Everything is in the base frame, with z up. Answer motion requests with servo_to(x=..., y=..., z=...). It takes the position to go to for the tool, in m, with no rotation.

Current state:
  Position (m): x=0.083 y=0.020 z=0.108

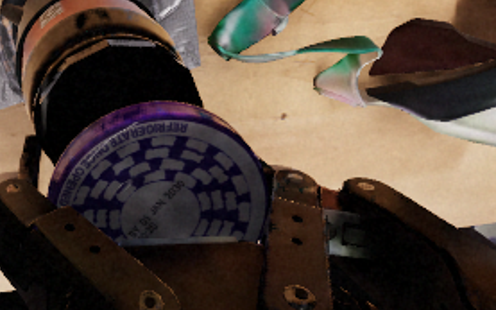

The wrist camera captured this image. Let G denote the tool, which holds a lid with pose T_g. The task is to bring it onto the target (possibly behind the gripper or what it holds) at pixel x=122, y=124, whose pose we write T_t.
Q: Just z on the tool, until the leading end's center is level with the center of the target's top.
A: servo_to(x=0.083, y=0.020, z=0.085)
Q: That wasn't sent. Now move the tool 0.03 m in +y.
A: servo_to(x=0.083, y=0.050, z=0.108)
